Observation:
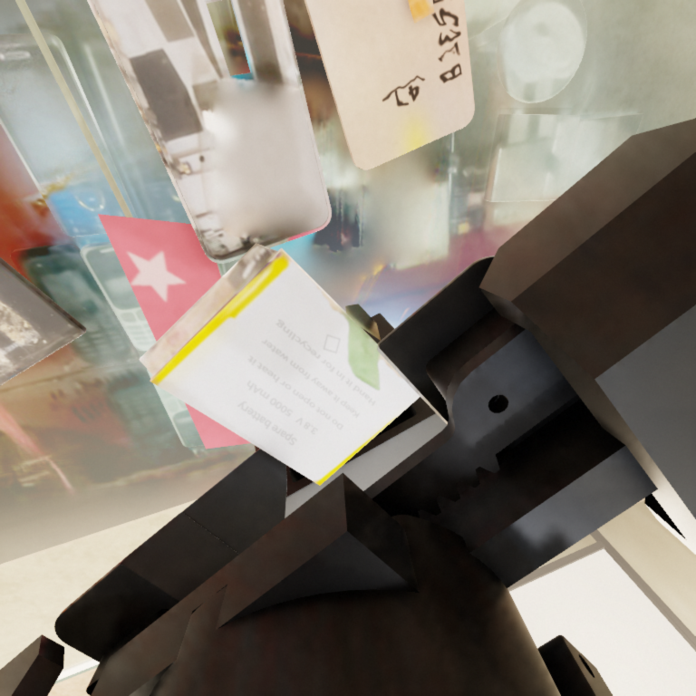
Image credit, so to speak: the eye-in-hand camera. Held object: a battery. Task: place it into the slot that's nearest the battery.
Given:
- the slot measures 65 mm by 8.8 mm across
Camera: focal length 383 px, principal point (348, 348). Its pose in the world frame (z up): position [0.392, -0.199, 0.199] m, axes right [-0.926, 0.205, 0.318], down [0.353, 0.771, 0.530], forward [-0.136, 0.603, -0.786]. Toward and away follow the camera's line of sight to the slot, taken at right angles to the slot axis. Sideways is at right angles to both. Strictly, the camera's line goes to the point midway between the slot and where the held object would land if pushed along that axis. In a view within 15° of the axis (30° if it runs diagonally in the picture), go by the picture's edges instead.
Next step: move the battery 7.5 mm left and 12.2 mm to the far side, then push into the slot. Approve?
No. Tilt the battery's back end 18 deg right and 8 deg to the near side, pivoting on its leading end. Then make that move, and guide it straight in.
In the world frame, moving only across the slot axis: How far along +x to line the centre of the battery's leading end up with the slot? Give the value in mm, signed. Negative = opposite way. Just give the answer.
7.9
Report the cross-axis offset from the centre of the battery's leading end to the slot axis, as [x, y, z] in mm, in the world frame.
[7.9, 1.1, -11.9]
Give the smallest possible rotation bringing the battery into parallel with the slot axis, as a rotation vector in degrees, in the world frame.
[-7, -1, -19]
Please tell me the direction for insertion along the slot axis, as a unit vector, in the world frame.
[-0.14, 0.99, 0.00]
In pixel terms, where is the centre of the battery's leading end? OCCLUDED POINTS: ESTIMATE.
(370, 438)
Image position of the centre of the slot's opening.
(352, 441)
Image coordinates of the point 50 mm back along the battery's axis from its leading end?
(286, 372)
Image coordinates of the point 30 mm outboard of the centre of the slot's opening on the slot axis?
(329, 400)
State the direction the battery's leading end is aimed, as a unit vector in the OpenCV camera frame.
[0.63, 0.59, 0.50]
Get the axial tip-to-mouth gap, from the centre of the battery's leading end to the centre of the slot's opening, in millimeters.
10.9 mm
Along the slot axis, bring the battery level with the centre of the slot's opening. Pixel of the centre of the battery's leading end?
(377, 452)
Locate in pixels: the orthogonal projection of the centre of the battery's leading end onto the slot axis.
(344, 427)
